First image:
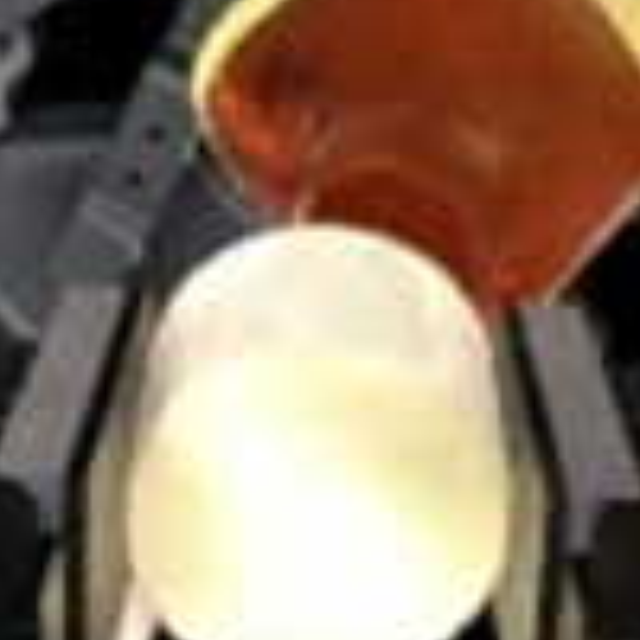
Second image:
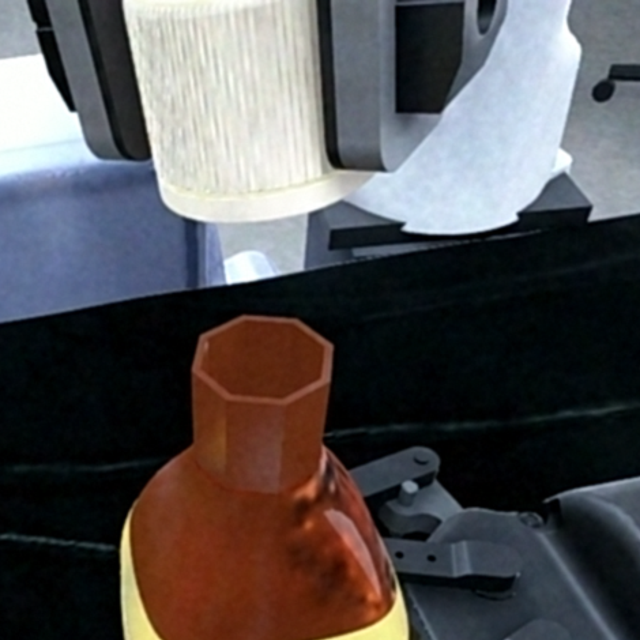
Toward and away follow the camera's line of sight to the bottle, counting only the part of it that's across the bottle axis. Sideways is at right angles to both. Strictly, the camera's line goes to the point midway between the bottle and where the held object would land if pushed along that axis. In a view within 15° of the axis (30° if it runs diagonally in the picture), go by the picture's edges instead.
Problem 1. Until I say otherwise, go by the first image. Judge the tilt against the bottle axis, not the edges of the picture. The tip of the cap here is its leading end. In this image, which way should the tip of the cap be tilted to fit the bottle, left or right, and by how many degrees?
Right, 9 degrees
